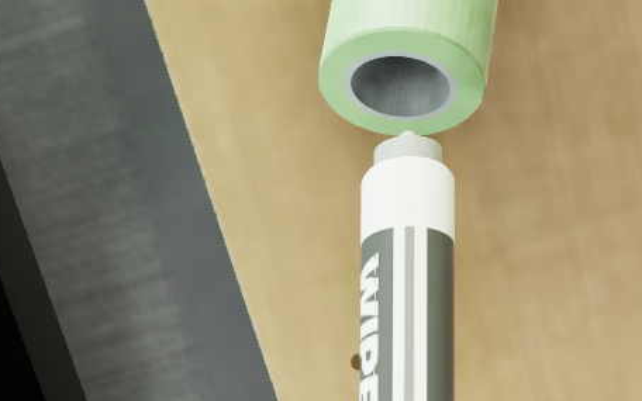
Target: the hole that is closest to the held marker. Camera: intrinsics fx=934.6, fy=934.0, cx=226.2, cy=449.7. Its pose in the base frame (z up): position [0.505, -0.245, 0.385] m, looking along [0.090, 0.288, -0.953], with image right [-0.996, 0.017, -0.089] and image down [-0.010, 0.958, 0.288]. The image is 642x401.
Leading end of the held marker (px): [407, 131]
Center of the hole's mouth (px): [399, 87]
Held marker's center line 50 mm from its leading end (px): [406, 377]
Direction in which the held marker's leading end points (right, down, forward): [0.04, -0.98, 0.18]
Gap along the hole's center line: 13.8 mm
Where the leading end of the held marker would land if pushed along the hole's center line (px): [417, 72]
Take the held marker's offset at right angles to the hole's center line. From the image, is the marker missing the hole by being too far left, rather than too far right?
No
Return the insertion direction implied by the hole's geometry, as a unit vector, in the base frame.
[-0.16, -0.84, -0.52]
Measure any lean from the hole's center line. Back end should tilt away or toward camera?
toward
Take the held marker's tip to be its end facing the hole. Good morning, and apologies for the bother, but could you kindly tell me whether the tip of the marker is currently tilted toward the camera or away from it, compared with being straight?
Toward
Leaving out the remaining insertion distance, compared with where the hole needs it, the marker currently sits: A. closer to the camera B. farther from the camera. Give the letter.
A
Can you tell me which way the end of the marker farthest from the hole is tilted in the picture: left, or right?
Right
